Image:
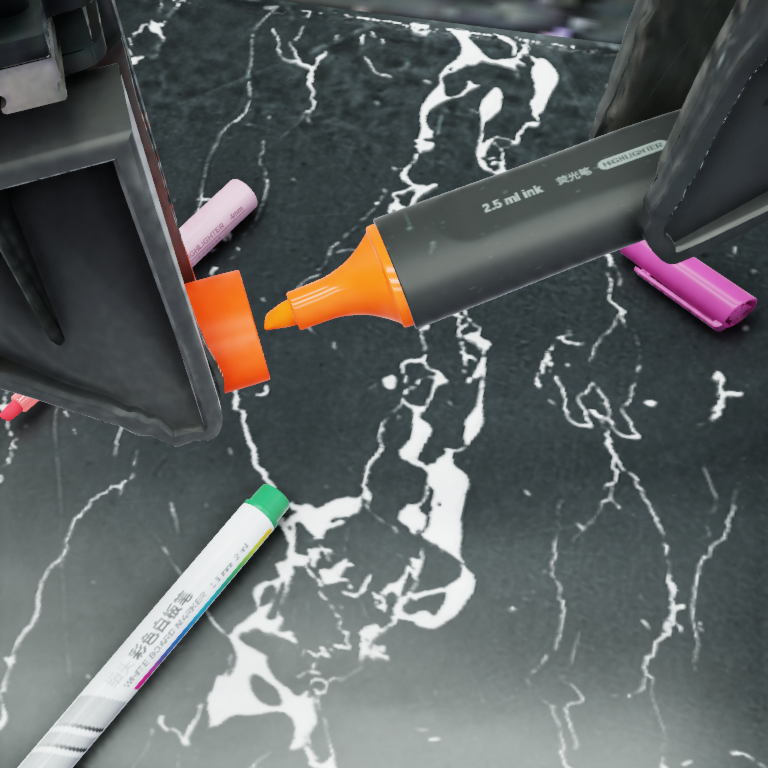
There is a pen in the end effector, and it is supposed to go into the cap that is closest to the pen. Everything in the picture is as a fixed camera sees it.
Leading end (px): (262, 323)
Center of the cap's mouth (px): (254, 323)
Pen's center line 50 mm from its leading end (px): (503, 232)
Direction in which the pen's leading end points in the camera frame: [-0.94, 0.35, 0.00]
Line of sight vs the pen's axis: 86°
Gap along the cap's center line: 0.16 cm
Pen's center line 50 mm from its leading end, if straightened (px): (507, 255)
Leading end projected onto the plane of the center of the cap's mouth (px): (254, 325)
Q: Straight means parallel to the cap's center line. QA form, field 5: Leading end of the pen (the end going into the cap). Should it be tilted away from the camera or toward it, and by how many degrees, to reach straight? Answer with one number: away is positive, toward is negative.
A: -5°
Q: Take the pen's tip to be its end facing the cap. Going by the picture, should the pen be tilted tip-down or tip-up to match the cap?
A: tip-up
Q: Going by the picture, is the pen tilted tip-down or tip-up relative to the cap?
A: tip-down
